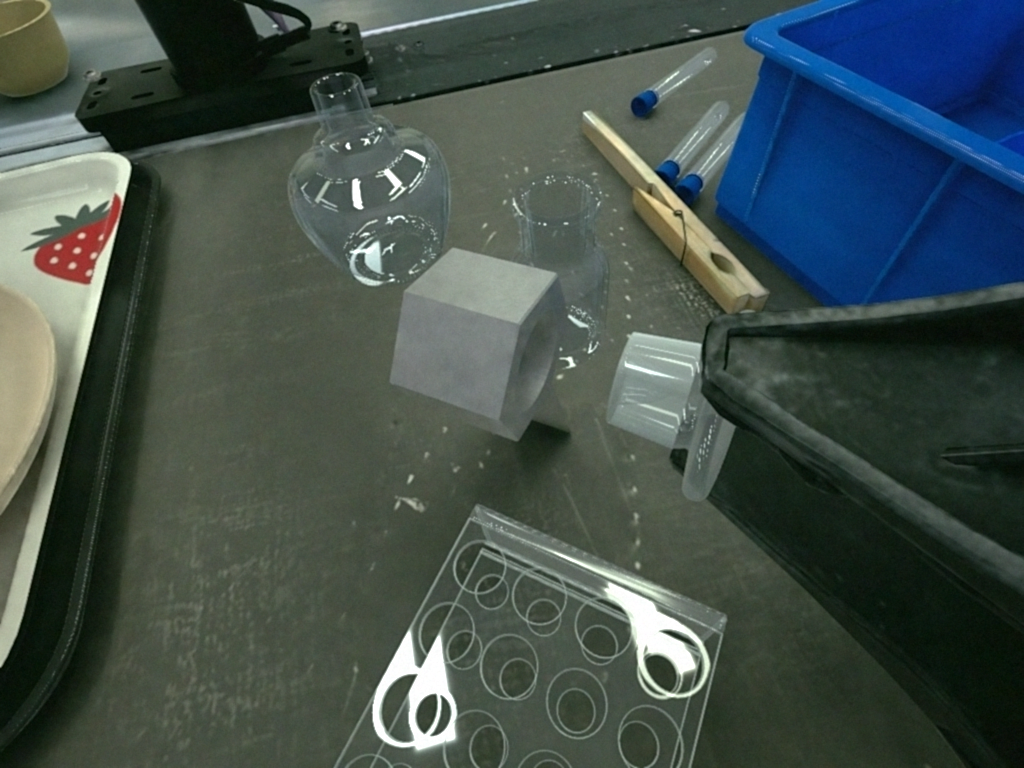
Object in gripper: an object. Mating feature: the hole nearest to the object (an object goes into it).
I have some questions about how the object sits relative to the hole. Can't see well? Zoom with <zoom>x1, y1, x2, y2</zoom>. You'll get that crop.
<zoom>310, 110, 740, 540</zoom>
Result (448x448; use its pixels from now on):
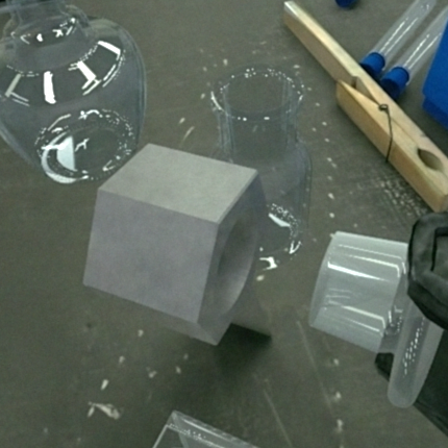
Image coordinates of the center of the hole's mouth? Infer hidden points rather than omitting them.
[237, 262]
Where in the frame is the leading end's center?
[324, 279]
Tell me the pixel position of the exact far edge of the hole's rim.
[250, 265]
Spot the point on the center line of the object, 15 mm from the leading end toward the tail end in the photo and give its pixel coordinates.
[399, 300]
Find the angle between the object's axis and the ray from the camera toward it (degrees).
83°
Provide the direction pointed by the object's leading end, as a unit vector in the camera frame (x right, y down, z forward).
[-0.91, -0.28, 0.32]
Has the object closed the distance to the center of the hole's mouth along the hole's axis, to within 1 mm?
no
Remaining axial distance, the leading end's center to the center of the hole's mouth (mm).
24.1 mm
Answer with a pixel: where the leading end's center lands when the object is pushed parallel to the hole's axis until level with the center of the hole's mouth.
[216, 246]
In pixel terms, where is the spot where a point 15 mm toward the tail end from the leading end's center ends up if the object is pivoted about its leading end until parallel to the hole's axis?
[398, 301]
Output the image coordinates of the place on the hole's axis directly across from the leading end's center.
[331, 290]
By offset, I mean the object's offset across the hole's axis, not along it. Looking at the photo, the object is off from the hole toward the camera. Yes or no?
Yes
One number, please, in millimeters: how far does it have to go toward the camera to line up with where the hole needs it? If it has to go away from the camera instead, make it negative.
-18.7 mm
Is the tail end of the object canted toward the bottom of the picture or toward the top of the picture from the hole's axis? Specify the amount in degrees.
up, 1°
